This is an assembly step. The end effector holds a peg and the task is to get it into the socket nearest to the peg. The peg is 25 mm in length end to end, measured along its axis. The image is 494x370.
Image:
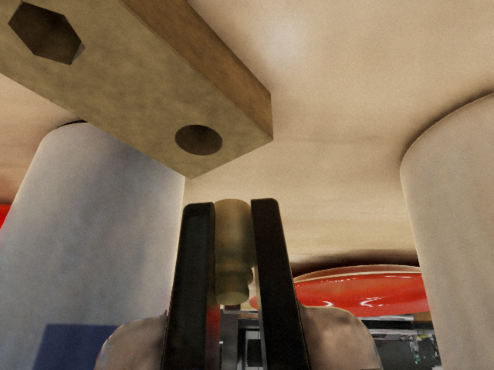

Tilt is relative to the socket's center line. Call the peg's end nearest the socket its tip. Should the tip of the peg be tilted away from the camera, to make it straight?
No
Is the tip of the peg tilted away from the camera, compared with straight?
Yes
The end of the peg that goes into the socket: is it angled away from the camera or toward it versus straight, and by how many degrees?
Away from the camera, 11°
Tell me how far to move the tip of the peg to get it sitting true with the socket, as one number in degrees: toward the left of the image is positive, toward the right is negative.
-2°
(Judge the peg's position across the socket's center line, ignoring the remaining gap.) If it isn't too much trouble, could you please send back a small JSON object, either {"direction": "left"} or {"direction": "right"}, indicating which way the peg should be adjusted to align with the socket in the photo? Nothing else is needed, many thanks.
{"direction": "left"}
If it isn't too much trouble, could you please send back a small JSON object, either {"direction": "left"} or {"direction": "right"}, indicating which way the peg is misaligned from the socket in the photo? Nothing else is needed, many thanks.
{"direction": "right"}
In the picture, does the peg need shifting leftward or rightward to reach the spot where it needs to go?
It needs shifting leftward.
